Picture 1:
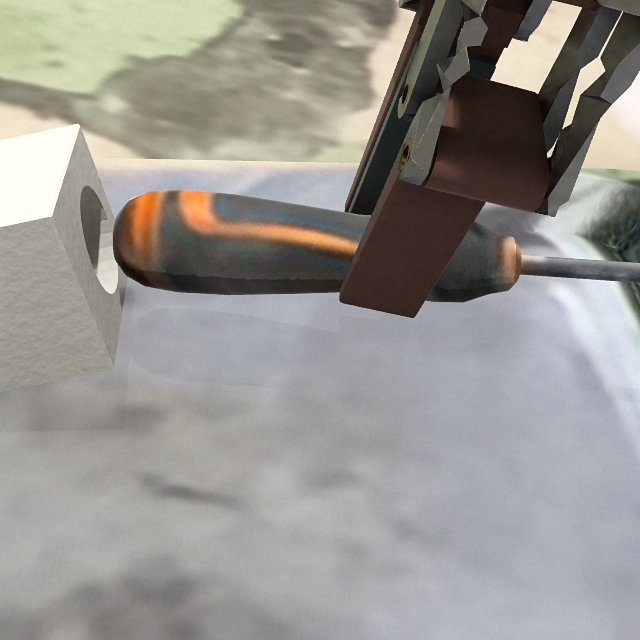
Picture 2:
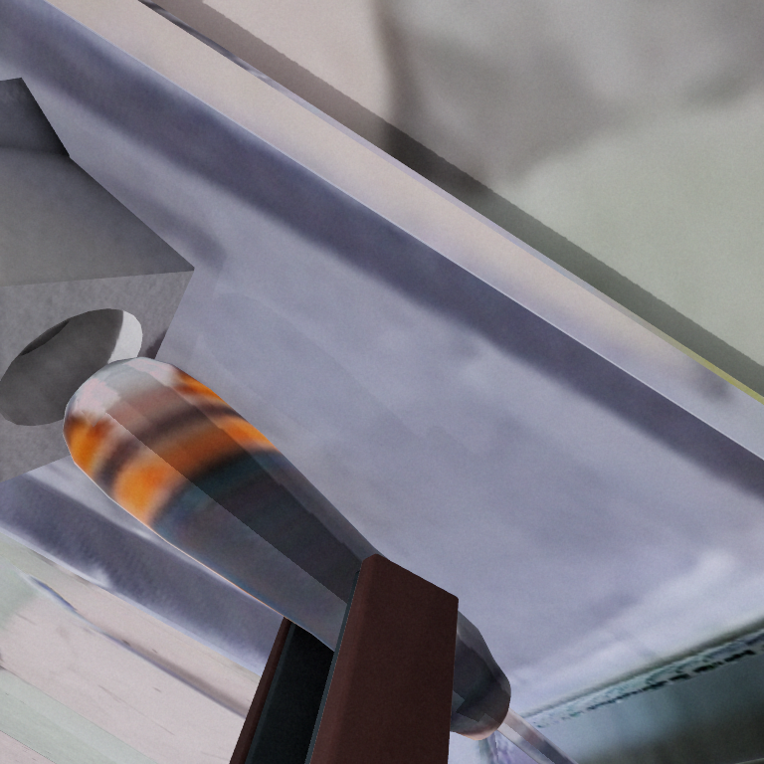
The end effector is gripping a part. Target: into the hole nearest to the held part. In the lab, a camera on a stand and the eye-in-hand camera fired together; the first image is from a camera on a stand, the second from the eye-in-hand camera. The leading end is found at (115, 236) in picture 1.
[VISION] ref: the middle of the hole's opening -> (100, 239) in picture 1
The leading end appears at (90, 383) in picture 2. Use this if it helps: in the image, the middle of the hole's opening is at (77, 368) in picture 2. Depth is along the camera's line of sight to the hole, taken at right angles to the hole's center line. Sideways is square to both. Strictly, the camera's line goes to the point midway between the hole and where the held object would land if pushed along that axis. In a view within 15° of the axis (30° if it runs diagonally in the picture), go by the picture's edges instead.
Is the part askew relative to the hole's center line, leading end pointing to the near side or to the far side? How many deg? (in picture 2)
near side, 15 degrees
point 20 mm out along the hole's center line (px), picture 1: (171, 225)
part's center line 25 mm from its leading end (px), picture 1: (206, 242)
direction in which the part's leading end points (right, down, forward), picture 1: [-1.00, -0.07, 0.00]
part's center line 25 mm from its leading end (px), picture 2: (189, 464)
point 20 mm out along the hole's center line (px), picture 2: (144, 434)
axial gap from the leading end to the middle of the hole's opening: 4.3 mm
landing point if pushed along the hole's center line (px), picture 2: (76, 369)
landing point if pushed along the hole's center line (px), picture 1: (99, 239)
